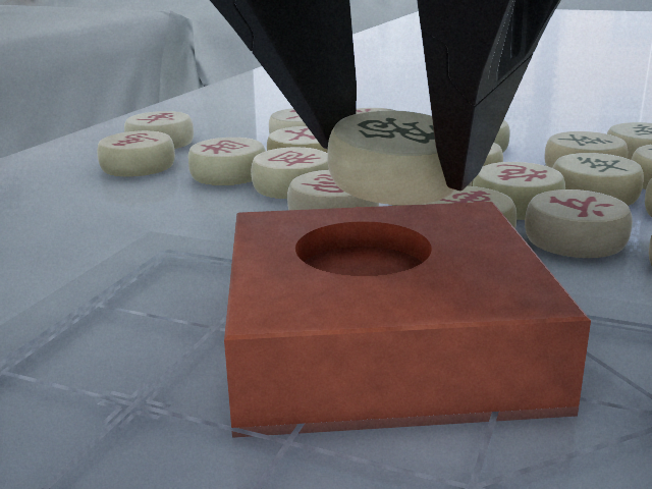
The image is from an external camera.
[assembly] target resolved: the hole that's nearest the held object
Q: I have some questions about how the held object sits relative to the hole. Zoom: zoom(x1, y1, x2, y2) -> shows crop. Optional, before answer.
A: zoom(290, 40, 620, 370)
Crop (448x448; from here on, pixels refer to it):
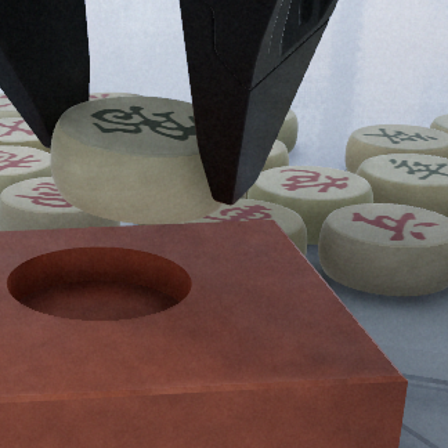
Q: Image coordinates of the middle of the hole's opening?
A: (98, 280)
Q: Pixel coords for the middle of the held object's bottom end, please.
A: (141, 187)
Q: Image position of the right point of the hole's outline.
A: (191, 281)
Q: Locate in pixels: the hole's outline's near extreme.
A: (96, 320)
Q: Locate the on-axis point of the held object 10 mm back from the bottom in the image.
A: (145, 140)
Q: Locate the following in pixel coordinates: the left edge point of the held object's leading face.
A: (53, 182)
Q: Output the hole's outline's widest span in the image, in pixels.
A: 185
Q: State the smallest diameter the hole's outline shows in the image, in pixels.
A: 74
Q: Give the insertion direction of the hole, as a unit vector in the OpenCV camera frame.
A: [0.02, 0.92, 0.40]
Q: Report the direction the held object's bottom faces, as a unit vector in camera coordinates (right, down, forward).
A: [-0.03, 0.88, 0.48]
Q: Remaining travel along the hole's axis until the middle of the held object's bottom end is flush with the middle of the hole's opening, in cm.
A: 1.8 cm
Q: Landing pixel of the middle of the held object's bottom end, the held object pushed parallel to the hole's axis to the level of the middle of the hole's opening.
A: (140, 272)
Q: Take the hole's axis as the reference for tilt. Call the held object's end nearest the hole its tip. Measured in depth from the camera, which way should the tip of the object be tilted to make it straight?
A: Toward the camera
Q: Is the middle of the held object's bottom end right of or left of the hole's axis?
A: right
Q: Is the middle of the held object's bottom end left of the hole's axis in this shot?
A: no
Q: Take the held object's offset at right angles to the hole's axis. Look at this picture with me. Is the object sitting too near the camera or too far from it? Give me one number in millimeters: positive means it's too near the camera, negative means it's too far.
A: -5 mm
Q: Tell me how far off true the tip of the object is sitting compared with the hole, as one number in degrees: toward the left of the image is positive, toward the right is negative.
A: 3°
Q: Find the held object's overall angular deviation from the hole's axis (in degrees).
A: 6
